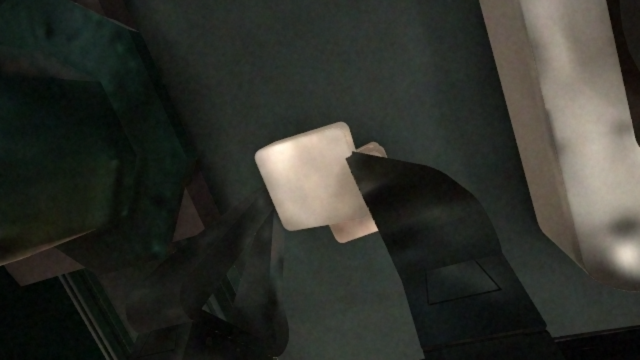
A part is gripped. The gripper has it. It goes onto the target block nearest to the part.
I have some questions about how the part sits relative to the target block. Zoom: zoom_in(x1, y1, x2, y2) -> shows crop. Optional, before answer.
zoom_in(210, 20, 460, 270)
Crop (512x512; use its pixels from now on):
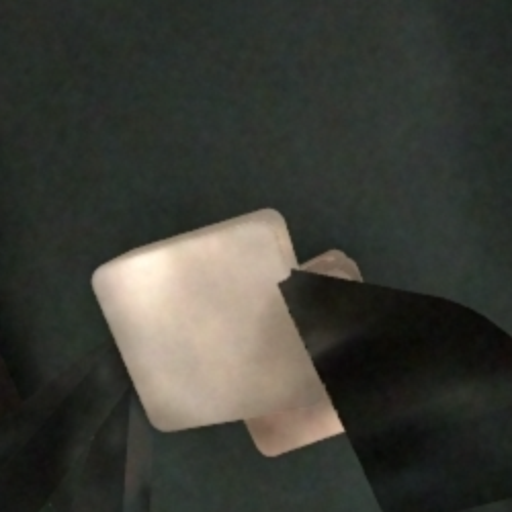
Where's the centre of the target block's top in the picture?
(300, 370)
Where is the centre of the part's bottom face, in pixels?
(224, 309)
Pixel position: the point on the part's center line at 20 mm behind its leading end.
(208, 336)
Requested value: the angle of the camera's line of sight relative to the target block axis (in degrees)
21 degrees
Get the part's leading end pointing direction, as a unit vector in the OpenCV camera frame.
[0.16, -0.31, 0.94]
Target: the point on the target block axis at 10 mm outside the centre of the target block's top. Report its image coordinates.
(293, 384)
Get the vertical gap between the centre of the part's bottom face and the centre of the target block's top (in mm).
7.2 mm
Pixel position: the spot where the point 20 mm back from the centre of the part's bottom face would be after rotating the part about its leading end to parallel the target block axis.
(196, 331)
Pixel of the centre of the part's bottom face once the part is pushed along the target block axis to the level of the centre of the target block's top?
(232, 303)
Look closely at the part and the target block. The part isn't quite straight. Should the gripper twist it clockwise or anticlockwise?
anticlockwise
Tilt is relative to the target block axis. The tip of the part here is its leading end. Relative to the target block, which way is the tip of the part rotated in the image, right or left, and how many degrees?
Left, 7 degrees
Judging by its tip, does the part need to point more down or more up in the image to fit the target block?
down
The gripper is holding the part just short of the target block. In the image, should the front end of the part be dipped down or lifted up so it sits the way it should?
down
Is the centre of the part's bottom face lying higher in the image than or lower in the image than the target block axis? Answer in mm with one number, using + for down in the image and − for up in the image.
-16.2
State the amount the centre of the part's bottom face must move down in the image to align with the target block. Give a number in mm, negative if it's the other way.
16.2
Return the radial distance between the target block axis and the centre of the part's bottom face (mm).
24.1 mm
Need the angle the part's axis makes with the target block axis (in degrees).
8 degrees
